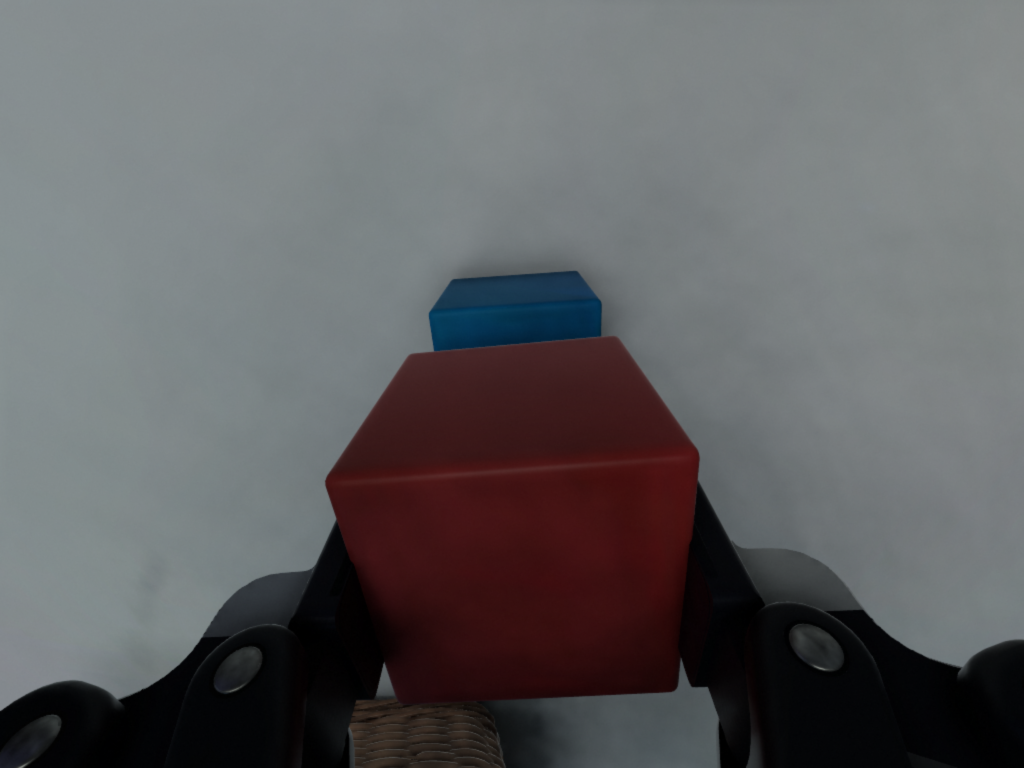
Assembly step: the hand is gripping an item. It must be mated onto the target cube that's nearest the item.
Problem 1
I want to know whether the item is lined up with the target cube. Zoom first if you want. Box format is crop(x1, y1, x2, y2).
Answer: crop(320, 210, 790, 680)
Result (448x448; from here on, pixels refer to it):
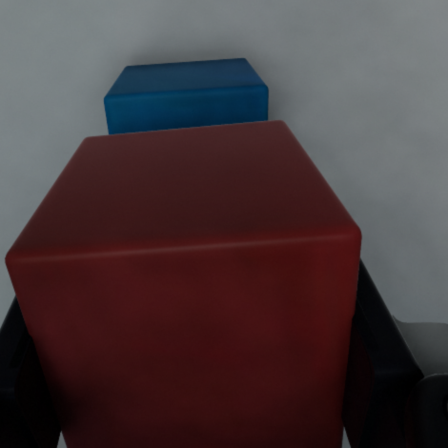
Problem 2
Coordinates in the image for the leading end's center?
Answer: (191, 213)
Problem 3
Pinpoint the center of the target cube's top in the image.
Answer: (190, 167)
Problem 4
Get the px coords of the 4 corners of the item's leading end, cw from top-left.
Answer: (82, 135), (285, 117), (284, 280), (115, 292)
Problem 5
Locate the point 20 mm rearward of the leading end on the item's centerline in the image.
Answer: (192, 259)
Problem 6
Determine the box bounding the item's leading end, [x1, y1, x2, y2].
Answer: [82, 117, 285, 292]
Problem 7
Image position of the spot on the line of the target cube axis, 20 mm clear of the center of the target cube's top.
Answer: (191, 197)
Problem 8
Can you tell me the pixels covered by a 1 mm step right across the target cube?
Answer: 3.1
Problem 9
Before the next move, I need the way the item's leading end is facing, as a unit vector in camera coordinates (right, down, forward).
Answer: [0.01, -0.41, 0.91]
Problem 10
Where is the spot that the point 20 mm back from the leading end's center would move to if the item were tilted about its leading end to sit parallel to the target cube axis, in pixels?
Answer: (193, 260)
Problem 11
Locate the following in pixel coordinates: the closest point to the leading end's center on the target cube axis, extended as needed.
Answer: (191, 206)
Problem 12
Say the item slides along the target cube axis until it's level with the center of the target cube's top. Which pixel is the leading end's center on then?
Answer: (190, 173)
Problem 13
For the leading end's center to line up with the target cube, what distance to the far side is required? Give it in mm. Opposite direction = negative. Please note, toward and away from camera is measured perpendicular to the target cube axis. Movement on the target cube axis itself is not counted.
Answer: -2.3
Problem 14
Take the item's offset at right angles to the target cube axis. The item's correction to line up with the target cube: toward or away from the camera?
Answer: Toward
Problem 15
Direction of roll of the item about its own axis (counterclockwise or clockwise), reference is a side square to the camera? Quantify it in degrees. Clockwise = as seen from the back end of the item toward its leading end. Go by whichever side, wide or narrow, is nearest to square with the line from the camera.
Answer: Counterclockwise, 4 degrees
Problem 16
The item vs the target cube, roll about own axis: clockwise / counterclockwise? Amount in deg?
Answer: Counterclockwise, 2 degrees
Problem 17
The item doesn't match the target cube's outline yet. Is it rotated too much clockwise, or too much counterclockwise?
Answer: It's rotated too much counterclockwise.
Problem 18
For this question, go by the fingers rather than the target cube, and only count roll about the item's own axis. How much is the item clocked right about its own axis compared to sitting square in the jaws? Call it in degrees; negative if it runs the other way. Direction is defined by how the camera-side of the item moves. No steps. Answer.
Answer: -1
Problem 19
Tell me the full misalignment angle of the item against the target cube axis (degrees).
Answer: 1 degree
